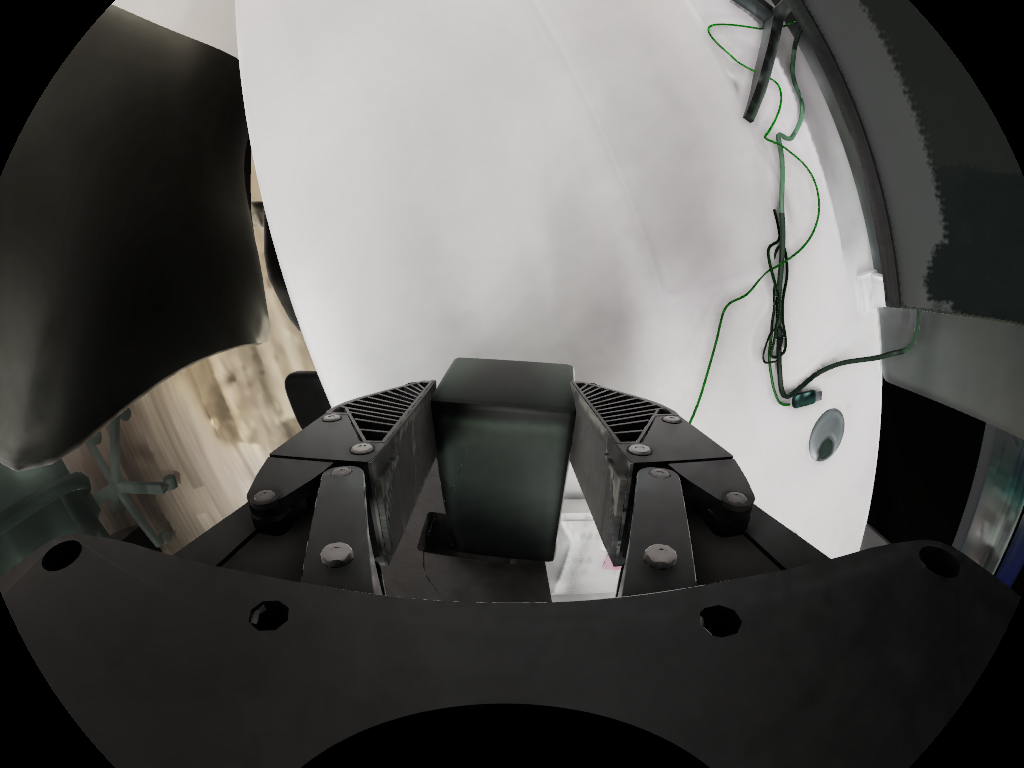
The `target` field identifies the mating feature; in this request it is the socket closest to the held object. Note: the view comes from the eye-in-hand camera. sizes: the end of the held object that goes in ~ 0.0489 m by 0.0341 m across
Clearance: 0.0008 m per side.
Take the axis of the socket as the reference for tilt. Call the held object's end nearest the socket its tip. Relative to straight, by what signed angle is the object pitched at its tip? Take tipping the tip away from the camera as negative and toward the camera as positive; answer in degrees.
-18°

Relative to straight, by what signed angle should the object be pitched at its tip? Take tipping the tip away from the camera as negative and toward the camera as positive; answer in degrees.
+18°

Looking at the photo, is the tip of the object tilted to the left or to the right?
To the right.

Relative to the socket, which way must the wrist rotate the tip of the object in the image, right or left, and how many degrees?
Left, 8 degrees

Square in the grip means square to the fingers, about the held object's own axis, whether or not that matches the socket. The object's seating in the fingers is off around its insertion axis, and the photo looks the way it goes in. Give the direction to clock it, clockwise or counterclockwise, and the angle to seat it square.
counterclockwise, 8°

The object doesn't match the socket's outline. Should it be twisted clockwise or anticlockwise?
anticlockwise

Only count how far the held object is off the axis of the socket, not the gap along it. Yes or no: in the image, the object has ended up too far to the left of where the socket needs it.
No

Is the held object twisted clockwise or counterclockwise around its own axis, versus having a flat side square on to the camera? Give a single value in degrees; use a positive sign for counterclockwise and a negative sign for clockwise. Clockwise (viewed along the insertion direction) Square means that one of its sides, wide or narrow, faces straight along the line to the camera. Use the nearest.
-7

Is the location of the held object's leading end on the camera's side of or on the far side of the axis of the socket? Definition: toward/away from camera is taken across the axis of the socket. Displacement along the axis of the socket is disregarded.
camera's side

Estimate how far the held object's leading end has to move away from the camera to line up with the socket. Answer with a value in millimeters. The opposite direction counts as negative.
2.5

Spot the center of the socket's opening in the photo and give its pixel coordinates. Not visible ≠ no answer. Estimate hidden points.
(470, 537)

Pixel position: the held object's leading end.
(507, 531)

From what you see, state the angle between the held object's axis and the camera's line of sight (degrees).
37 deg

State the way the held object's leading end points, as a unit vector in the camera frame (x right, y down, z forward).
[-0.01, 0.86, 0.52]

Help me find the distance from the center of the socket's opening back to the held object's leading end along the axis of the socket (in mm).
9.4 mm

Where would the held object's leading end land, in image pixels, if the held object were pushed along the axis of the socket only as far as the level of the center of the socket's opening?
(504, 546)
